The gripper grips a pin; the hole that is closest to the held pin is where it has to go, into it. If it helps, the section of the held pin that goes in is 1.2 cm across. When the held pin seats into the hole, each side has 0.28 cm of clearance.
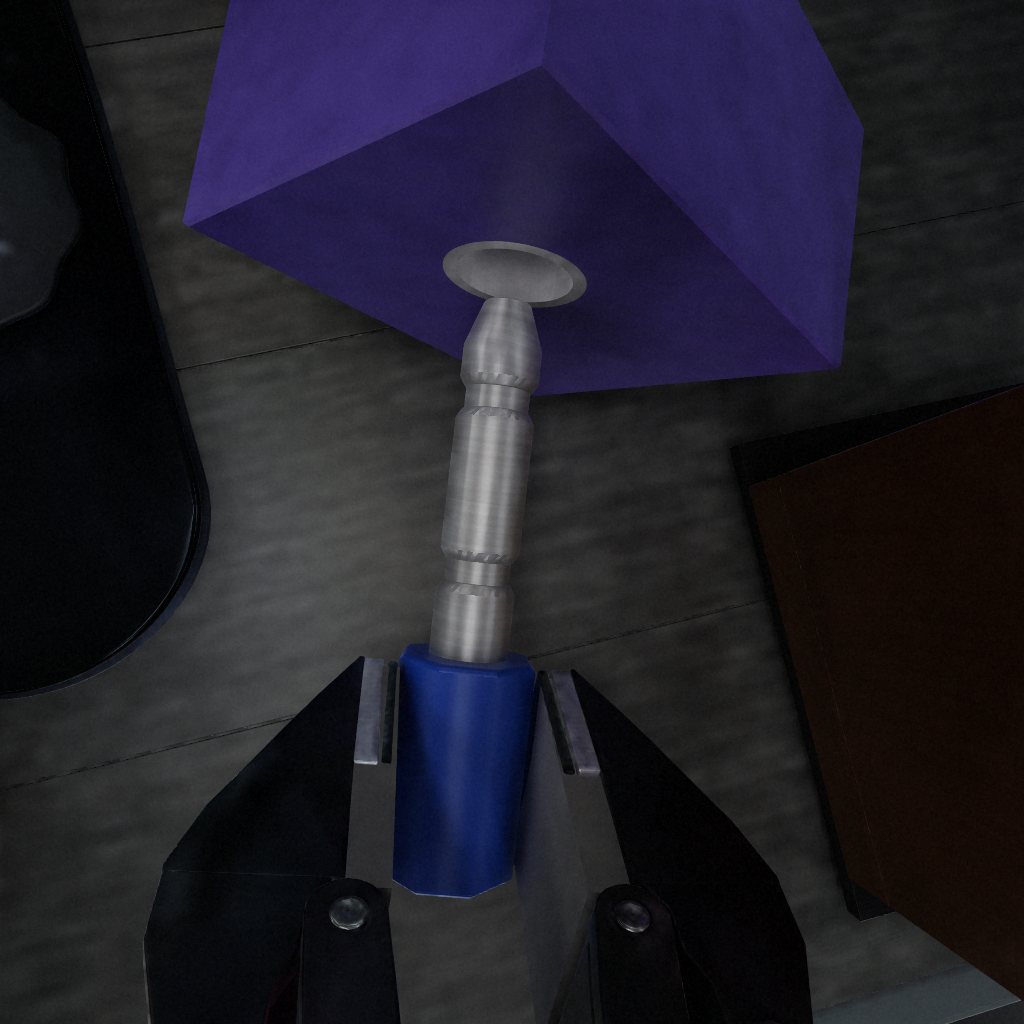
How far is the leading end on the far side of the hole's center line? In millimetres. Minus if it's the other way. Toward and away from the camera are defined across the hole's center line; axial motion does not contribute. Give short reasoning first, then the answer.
Leading end at (508,303), hole at (514,277)
Gap along the axis ≈ 3.4 mm
Pushed straight in, it lands at (511,282)
Its miss has a component of 5.4 px farther from the camera
Scale that way ≈ 2.79 px/mm
Offset = 5.4 / 2.79 = 1.9 mm
Answer: 1.9
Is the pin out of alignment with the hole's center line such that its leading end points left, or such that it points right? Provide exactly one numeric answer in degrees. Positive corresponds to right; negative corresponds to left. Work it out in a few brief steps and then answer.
Leading end at (508,303)
50 mm back along its center line: (471,629)
If it were straight, that would be at (457,631)
The difference has a component of 13.6 px right
At about 6.76 px/mm, that's 13.6 / 6.76 = 2.0 mm
Its tail end leans asin(2.0 / 50) = 2° that way, so its leading end points left
Answer: -2
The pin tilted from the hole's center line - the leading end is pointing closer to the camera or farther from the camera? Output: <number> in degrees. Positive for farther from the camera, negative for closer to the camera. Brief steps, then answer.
If it were straight, the pin would be seen about 68° from end-on
It's seen about 74° from end-on
Its tail end leans 74 - 68 = 6° farther from the camera, so its leading end points closer to the camera
Answer: -6
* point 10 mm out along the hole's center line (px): (504,340)
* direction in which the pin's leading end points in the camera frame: [0.11, -0.99, 0.01]
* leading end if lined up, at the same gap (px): (511,298)
